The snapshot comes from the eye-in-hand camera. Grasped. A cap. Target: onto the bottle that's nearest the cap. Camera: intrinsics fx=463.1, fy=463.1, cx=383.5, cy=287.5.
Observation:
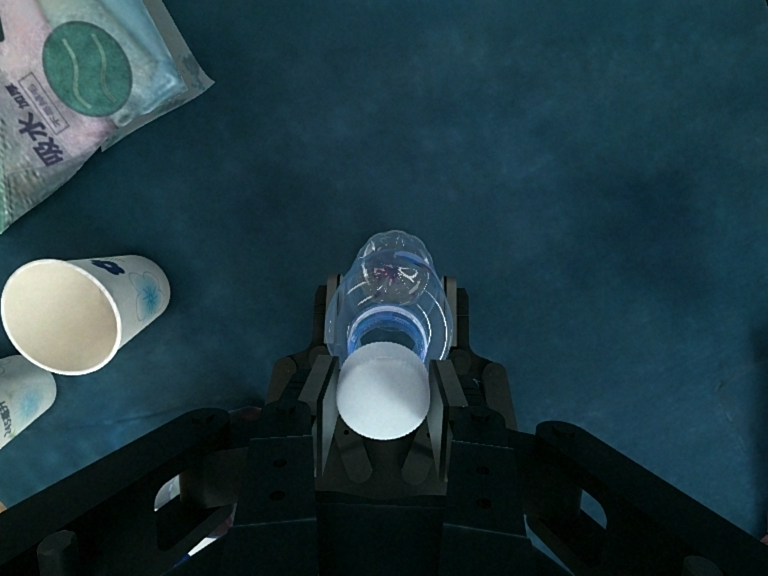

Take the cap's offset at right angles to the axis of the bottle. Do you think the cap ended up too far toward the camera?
No
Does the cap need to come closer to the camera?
Yes.
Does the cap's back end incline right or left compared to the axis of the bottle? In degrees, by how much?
right, 1 deg
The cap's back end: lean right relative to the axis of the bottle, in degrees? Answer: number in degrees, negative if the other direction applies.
1
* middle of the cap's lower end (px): (383, 382)
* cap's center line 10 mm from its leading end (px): (383, 397)
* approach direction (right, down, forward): [0.04, -0.23, 0.97]
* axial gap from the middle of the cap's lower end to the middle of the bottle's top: 10.7 mm
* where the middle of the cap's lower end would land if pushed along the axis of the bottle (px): (384, 370)
